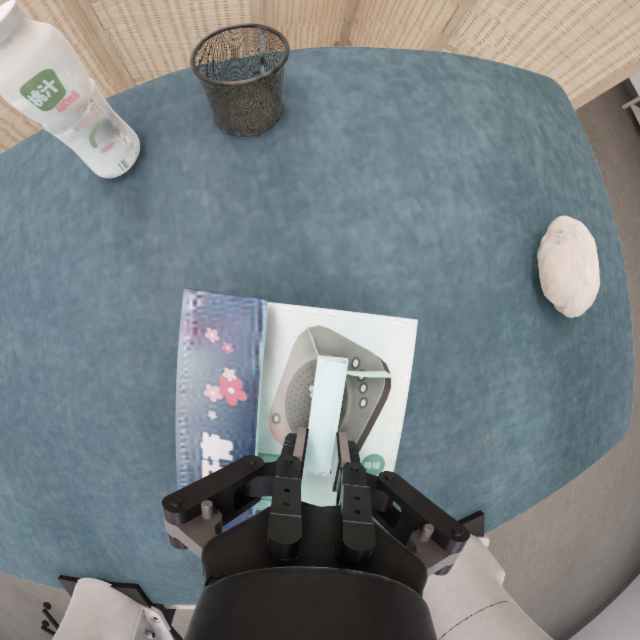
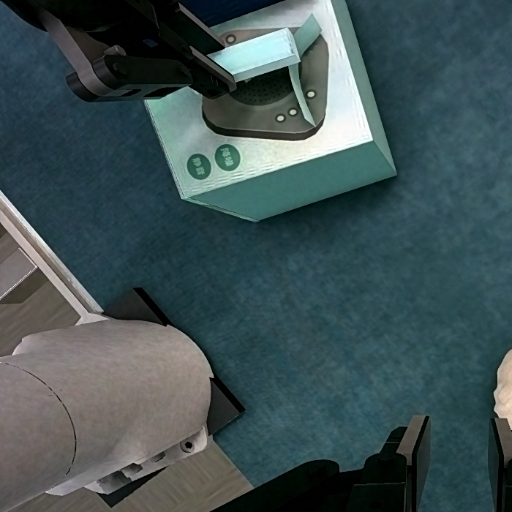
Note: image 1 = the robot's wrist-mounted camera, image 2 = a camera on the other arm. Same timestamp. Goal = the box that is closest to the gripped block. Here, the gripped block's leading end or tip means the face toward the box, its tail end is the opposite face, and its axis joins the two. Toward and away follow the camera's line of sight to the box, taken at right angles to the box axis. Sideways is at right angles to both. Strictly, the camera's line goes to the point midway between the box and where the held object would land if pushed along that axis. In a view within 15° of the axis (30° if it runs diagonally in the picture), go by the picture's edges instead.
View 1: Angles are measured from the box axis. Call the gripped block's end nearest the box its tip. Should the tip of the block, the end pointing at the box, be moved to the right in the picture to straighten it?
No

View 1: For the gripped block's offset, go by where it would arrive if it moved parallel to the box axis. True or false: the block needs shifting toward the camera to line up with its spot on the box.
False
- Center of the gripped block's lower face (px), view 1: [324, 417]
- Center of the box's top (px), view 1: [332, 423]
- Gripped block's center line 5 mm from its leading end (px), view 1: [324, 419]
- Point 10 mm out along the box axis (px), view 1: [334, 427]
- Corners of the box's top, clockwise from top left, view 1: [266, 300], [418, 319], [384, 514], [248, 510]
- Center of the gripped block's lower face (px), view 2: [244, 65]
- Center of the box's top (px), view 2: [250, 96]
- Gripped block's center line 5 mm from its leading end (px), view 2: [239, 61]
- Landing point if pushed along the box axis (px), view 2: [258, 79]
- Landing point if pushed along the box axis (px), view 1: [320, 409]

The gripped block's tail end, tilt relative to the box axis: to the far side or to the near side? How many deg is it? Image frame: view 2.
Far side, 6°

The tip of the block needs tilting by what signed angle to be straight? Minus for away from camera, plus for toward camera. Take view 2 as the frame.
-6°
